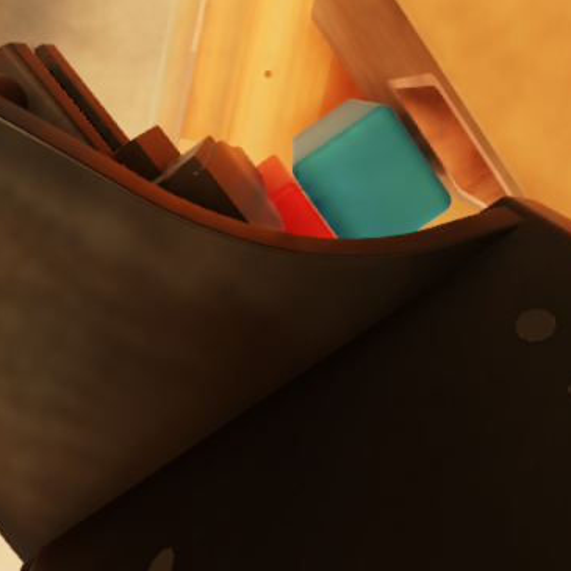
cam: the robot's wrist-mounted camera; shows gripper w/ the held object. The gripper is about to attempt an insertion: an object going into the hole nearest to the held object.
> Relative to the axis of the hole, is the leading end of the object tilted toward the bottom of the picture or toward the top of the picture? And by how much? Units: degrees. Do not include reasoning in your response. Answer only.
4° up
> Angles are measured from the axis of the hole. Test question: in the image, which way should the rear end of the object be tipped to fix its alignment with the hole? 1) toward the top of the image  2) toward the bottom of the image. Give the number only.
1
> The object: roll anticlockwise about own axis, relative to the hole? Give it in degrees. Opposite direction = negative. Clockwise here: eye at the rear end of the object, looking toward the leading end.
-7
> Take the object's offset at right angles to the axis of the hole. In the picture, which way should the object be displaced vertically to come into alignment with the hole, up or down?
Down
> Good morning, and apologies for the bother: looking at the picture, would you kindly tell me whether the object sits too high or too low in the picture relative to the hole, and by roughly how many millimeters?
Too high, by 2 mm
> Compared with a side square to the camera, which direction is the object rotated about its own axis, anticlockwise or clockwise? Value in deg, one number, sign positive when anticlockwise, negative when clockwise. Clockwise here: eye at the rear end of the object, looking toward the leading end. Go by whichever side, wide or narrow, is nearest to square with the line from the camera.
-22
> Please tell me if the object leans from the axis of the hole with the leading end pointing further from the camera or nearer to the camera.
Further
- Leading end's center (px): (322, 217)
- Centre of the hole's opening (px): (450, 147)
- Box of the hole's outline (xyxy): [392, 85, 531, 231]
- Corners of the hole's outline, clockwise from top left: (392, 87), (435, 85), (531, 231), (459, 189)
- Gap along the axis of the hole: 30 mm
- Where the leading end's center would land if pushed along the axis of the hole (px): (442, 137)
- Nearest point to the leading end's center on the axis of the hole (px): (328, 227)
